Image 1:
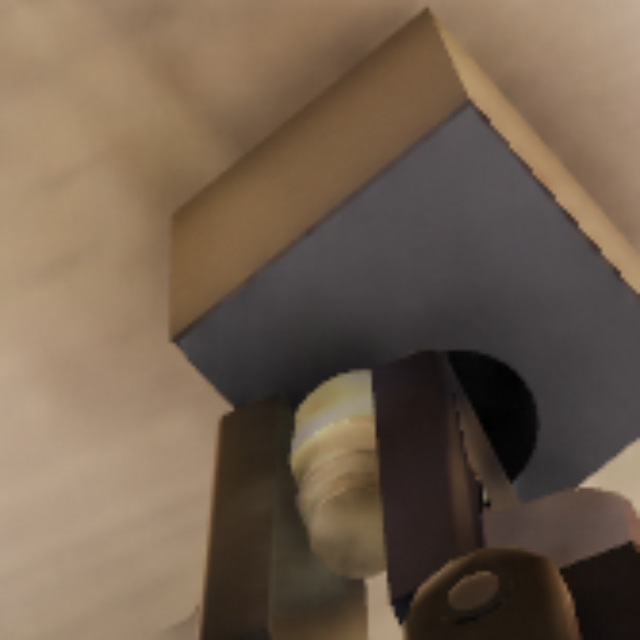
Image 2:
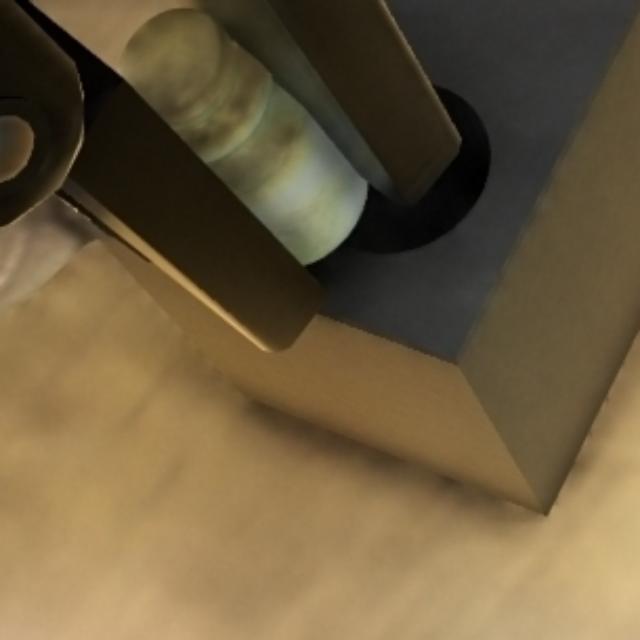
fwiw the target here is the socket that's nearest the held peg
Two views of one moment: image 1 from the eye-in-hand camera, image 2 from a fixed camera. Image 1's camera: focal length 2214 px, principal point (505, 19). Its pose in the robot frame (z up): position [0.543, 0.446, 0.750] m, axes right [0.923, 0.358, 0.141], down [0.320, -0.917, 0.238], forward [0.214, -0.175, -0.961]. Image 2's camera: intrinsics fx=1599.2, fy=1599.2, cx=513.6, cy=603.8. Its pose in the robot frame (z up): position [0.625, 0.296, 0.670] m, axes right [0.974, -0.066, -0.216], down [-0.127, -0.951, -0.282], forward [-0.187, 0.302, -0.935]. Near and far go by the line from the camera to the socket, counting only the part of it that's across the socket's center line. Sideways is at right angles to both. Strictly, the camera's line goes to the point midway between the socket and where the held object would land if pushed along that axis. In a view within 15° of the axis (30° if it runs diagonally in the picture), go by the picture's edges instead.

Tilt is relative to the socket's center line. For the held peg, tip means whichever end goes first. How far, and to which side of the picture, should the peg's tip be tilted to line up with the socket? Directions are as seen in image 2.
6.1° to the left
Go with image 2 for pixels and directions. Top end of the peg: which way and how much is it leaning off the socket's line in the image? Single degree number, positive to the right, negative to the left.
-6.1°
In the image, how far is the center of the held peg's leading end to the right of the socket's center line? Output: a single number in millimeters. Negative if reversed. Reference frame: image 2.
-8.4
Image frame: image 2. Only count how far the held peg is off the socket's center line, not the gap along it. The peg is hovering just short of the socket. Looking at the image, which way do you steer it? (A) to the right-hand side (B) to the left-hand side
A
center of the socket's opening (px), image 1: (454, 429)
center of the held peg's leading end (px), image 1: (365, 434)
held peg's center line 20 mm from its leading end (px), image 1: (359, 530)
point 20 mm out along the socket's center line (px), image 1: (482, 526)
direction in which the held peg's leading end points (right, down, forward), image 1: [-0.03, -0.22, 0.97]
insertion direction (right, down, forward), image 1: [-0.14, -0.24, 0.96]
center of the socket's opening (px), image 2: (396, 166)
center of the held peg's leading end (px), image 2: (297, 198)
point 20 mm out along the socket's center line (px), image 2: (316, 15)
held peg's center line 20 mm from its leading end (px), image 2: (173, 63)
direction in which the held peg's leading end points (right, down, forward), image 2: [0.32, 0.25, 0.92]
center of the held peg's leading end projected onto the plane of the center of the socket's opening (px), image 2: (304, 208)
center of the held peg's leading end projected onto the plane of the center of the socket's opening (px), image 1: (364, 427)
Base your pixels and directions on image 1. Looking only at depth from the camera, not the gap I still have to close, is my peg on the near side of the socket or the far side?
It's on the near side.
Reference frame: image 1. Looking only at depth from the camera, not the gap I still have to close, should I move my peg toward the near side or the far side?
Toward the far side.
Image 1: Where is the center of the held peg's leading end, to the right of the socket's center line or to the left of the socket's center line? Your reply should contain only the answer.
left
